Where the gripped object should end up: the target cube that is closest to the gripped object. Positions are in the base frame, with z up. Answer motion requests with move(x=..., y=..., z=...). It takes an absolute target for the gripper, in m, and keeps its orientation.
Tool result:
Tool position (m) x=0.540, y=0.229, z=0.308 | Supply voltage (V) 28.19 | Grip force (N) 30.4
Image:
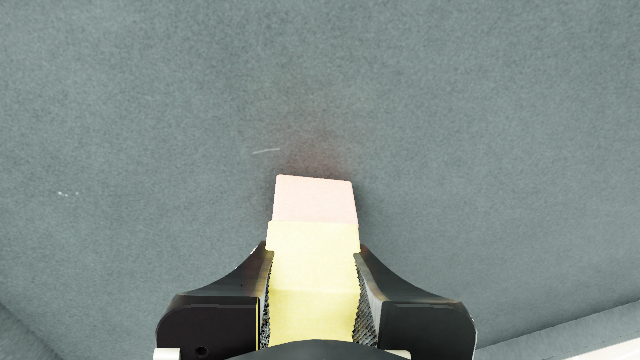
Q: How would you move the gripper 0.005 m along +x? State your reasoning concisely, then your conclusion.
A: Now at x=0.540, y=0.229, z=0.308
Move by x=0.005, y=0.000, z=0.000
x: 0.540 + 0.005 = 0.545
y: 0.229 + 0.000 = 0.229
z: 0.308 + 0.000 = 0.308
=> move(x=0.545, y=0.229, z=0.308)
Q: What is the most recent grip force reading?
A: 30.4 N
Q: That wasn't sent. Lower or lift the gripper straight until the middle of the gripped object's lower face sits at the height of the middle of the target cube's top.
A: move(x=0.540, y=0.229, z=0.305)
